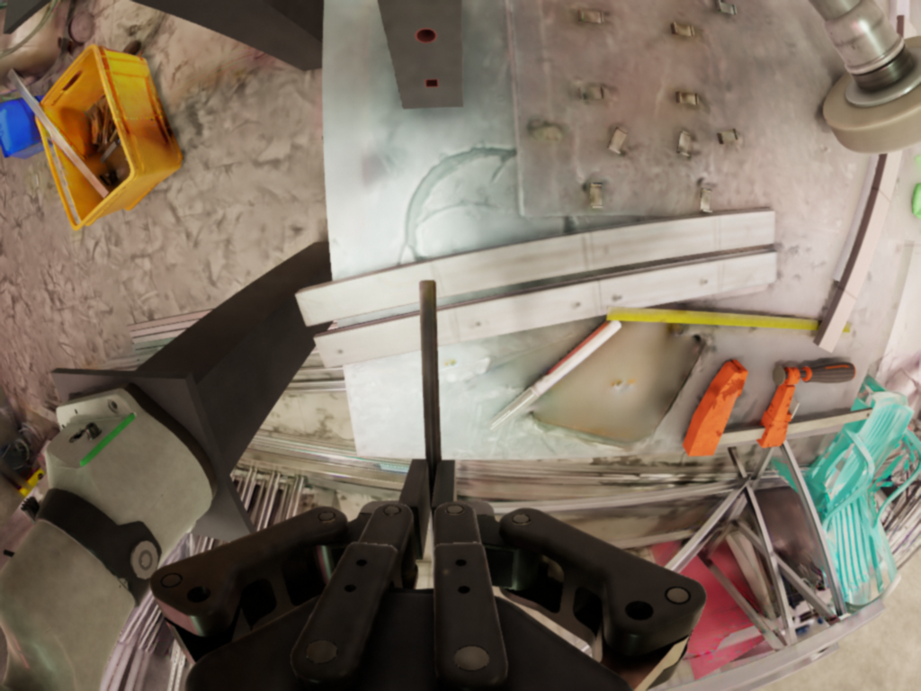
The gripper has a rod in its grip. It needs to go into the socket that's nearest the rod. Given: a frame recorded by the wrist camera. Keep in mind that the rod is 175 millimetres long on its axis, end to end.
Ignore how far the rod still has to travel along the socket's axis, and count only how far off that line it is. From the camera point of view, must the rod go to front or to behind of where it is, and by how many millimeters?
To front, 7.6 mm
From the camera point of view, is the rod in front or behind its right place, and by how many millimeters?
Behind, 7.6 mm
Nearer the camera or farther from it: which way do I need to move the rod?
Nearer the camera.
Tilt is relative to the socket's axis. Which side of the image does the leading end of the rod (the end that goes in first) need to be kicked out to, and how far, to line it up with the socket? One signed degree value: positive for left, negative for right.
-1.7°
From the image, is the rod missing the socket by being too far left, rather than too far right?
No
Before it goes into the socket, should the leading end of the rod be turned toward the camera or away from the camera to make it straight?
away
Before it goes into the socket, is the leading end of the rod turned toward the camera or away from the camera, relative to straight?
toward
